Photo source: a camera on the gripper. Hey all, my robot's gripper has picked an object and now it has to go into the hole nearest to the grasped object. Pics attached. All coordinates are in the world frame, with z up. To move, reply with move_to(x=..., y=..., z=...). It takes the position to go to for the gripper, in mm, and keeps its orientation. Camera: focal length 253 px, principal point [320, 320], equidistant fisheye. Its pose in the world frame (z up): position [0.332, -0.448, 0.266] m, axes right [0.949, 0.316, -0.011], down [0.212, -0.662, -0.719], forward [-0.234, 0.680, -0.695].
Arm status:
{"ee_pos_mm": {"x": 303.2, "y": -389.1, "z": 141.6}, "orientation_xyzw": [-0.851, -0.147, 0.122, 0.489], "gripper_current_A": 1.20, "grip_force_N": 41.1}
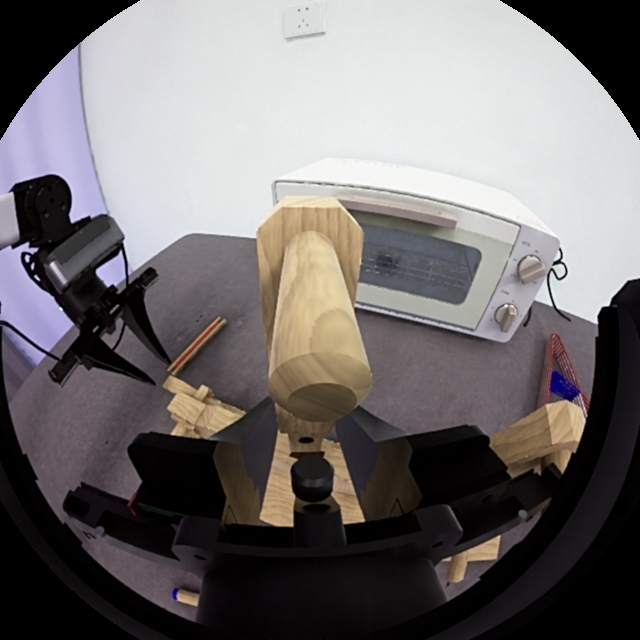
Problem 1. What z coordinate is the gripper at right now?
141.6 mm
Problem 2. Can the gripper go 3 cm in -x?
move_to(x=273.2, y=-389.1, z=141.6)
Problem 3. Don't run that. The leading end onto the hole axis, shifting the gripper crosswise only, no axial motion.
move_to(x=304.2, y=-391.7, z=141.6)
